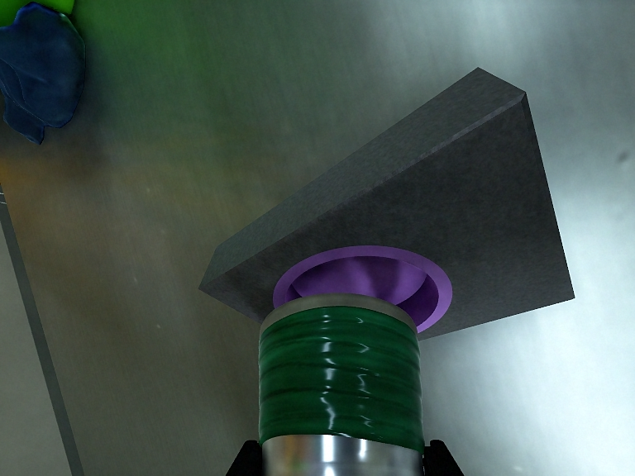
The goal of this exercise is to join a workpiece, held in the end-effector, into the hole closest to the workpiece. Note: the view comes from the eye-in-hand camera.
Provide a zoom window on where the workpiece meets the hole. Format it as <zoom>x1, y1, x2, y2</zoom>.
<zoom>100, 96, 480, 476</zoom>
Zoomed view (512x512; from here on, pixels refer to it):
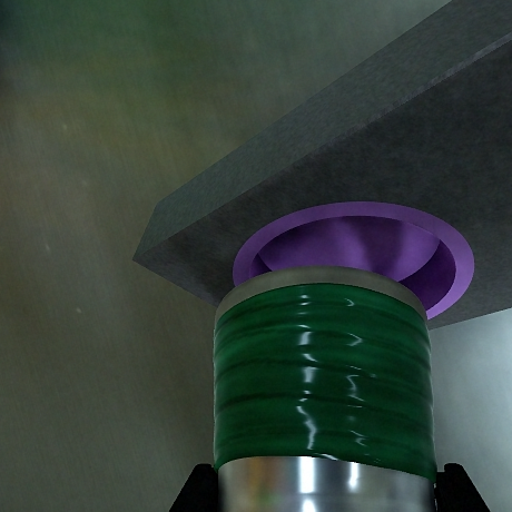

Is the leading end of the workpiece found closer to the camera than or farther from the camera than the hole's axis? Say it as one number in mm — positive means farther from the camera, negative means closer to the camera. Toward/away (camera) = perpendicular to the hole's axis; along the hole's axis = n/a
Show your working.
Leading end at [319, 325], hole at [349, 284]
Gap along the axis ≈ 11.6 mm
Pushed straight in, it lands at [318, 288]
Its miss has a component of 3.6 px farther from the camera
Scale that way ≈ 1.81 px/mm
Offset = 3.6 / 1.81 = 2.0 mm
So: 2.0
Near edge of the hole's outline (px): [349, 215]
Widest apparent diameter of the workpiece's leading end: 210 px
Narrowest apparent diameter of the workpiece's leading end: 104 px
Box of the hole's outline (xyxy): [248, 216, 455, 330]
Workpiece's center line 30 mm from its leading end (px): [322, 456]
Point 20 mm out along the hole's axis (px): [355, 352]
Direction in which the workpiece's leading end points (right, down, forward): [0.04, -0.67, 0.74]
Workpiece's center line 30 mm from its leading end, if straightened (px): [322, 457]
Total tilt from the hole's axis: 1 degree
